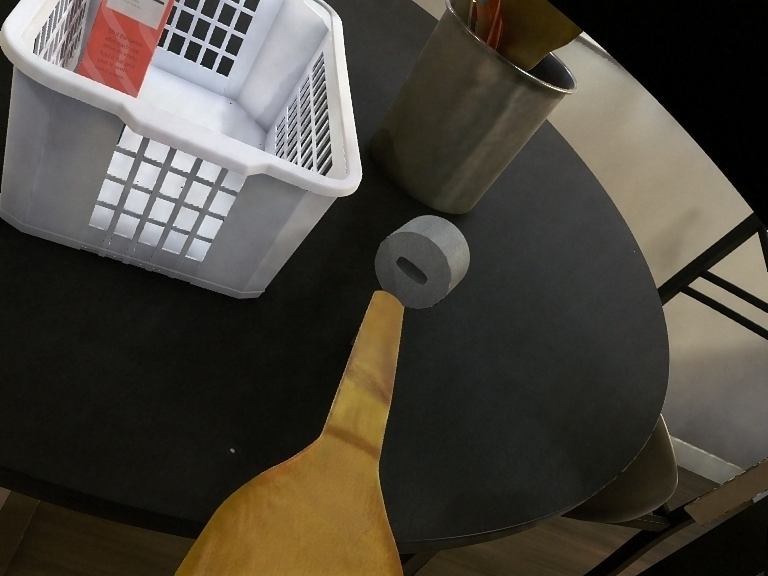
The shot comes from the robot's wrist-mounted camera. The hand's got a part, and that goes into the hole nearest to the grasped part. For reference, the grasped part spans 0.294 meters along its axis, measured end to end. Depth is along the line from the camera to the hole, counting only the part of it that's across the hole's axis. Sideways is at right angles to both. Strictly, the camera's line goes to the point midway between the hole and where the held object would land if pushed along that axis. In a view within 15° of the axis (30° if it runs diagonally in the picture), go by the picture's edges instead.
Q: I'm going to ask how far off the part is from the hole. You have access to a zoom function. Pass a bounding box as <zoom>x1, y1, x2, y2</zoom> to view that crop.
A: <zoom>280, 230, 440, 390</zoom>
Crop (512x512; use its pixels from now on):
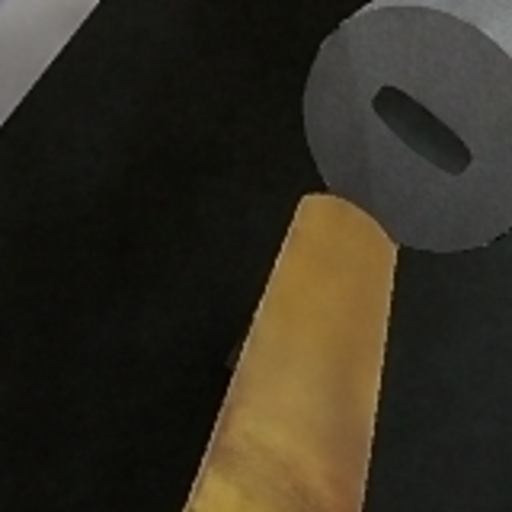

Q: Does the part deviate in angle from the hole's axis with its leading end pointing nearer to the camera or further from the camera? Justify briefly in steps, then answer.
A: Leading end at (349, 220)
50 mm back along its center line: (320, 318)
If it were straight, that would be at (217, 336)
The difference has a component of 76.3 px nearer to the camera
At about 4.84 px/mm, that's 76.3 / 4.84 = 15.8 mm
Its rear end leans asin(15.8 / 50) = 18° that way, so its leading end points further from the camera
=> further

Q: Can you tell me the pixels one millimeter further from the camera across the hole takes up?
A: 4.4

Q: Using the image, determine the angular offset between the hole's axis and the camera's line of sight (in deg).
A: 32 deg

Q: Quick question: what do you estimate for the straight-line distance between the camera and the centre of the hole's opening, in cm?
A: 42.4 cm

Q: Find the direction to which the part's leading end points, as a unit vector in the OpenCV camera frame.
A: [0.10, -0.30, 0.95]

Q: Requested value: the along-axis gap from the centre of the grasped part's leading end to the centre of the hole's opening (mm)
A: 34.2 mm

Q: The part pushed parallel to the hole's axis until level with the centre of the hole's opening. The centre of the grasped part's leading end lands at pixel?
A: (425, 153)
